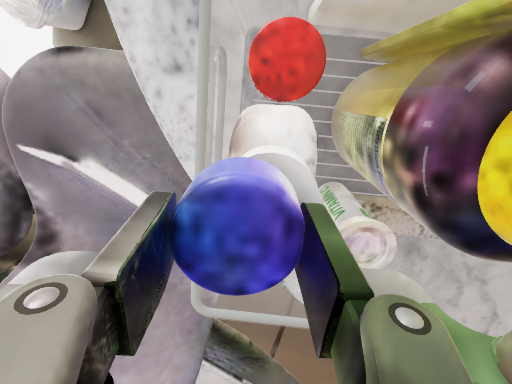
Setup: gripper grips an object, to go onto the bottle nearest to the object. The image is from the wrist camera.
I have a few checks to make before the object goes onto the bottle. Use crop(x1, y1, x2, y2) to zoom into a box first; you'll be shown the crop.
crop(90, 94, 380, 384)
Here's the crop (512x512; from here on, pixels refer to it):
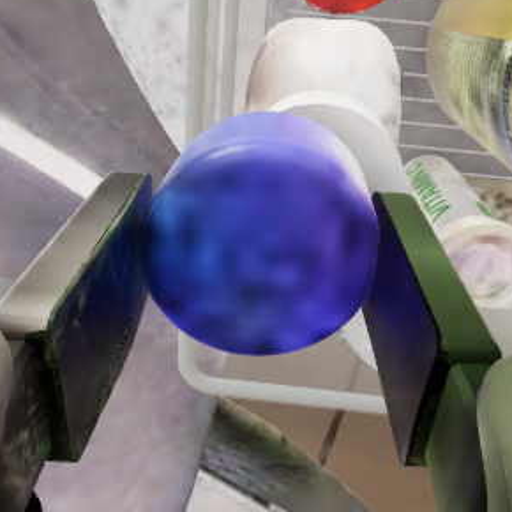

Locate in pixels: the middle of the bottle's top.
[315, 195]

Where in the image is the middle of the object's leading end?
[265, 212]

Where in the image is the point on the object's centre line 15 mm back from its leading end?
[261, 258]

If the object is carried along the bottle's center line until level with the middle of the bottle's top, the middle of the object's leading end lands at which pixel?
[268, 202]

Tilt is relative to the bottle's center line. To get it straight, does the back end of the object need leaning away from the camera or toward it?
Toward the camera

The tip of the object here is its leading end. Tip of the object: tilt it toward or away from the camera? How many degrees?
Away, 5°

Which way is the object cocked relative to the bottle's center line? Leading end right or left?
left

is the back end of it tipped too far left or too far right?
right

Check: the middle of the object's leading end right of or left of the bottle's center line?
left

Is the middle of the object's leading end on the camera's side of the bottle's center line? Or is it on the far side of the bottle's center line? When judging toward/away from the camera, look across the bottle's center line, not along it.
far side

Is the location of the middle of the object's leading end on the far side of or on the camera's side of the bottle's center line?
far side
